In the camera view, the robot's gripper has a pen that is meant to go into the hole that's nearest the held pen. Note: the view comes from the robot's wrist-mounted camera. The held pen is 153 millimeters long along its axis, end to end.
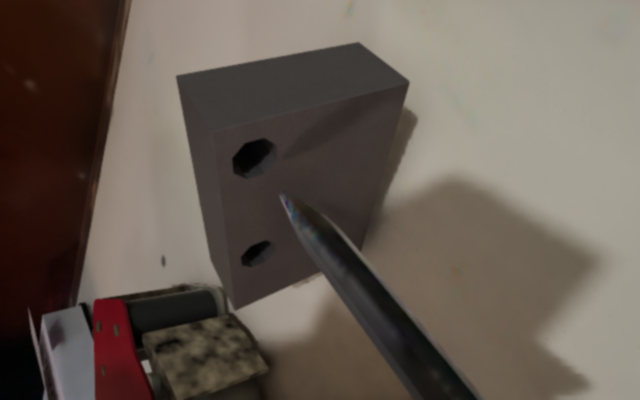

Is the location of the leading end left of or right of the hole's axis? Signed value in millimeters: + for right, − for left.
0.6
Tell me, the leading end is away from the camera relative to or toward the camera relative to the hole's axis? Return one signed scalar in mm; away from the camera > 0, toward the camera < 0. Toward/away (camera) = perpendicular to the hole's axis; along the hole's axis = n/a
3.6
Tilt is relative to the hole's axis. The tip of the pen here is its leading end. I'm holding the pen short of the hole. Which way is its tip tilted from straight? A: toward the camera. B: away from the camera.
B
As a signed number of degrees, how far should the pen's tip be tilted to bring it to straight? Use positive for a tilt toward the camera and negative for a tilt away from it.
+7°
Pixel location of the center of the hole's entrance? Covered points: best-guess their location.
(255, 159)
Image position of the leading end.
(282, 192)
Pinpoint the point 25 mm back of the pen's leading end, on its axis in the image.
(345, 265)
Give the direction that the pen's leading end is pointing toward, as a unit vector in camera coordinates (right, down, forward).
[-0.53, -0.55, 0.65]
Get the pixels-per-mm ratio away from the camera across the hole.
3.1
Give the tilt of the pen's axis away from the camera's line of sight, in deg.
45
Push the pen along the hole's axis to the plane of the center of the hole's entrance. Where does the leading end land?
(263, 166)
